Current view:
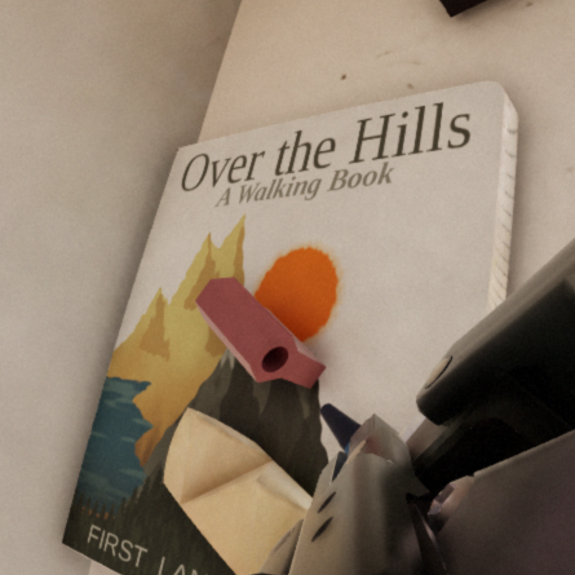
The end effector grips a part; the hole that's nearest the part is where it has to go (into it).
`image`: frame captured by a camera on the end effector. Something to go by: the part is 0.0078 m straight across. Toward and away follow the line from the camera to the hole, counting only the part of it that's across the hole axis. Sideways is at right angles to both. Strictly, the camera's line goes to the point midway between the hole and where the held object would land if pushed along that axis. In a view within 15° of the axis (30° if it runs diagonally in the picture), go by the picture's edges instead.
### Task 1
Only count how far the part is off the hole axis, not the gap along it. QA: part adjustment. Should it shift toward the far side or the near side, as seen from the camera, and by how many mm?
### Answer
Far side, 8 mm

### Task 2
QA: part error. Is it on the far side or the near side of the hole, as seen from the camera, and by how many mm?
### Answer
Near side, 8 mm

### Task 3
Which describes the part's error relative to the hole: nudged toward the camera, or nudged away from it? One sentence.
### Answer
It's nudged toward the camera.
